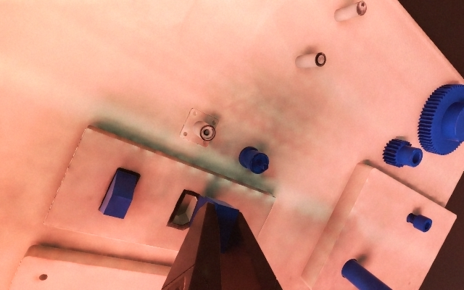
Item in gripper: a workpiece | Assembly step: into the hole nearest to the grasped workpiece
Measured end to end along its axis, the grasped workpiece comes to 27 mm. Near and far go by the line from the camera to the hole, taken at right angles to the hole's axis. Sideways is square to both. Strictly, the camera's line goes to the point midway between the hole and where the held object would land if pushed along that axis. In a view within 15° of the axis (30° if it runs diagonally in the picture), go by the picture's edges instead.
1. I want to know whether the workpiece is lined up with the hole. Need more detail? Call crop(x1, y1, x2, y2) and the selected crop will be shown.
crop(140, 170, 240, 270)
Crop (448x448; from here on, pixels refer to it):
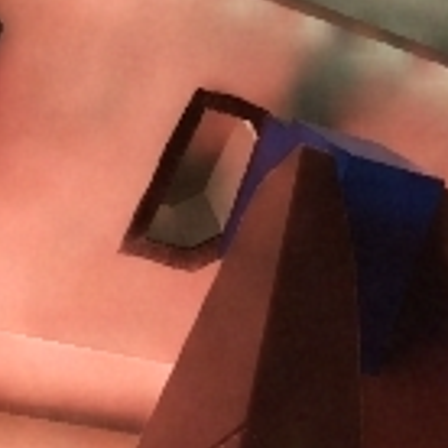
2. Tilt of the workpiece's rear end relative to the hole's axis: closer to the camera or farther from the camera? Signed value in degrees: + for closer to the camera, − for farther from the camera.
+7
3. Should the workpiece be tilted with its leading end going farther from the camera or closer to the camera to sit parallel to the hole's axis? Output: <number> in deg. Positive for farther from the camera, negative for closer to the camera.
-7
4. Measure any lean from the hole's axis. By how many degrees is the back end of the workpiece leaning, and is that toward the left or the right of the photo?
9°, toward the right.
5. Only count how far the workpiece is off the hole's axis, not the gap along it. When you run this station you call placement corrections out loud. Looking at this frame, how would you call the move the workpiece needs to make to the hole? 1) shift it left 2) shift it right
1
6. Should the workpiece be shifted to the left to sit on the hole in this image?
Yes
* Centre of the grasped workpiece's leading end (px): x=272, y=191
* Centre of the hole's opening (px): x=209, y=183
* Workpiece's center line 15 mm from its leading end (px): x=319, y=229
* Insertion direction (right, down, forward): [-0.39, -0.23, 0.89]
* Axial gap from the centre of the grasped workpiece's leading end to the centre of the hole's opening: 5 mm
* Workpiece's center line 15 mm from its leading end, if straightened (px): x=309, y=253
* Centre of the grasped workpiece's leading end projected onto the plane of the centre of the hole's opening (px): x=261, y=172
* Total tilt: 11 degrees
